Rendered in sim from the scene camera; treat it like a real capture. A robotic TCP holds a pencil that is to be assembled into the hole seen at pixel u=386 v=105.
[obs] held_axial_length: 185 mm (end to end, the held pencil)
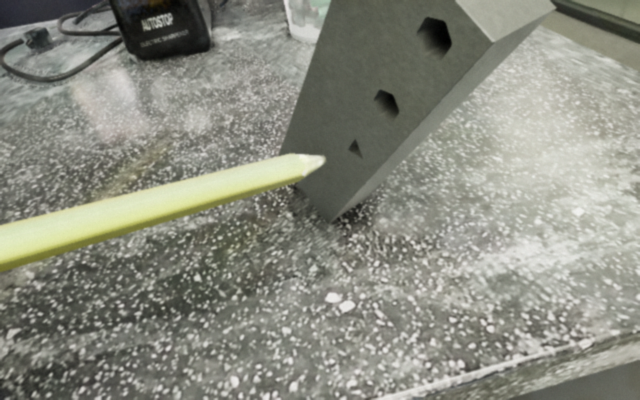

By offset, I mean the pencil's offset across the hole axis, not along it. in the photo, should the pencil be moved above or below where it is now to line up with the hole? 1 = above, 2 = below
1

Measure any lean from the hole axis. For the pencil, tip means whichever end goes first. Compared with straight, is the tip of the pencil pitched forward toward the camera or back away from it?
The tip is pitched back away from the camera.

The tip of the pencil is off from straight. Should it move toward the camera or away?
toward

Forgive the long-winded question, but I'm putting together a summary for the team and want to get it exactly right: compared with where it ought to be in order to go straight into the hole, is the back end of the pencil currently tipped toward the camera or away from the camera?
Toward

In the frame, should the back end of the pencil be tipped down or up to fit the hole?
down

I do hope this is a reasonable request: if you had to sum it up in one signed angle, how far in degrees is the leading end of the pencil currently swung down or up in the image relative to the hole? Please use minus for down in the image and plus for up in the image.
-12°

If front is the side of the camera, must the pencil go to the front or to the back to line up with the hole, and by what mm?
To the front, 9 mm.

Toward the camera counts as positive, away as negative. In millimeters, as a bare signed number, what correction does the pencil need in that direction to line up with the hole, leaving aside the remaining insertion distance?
9
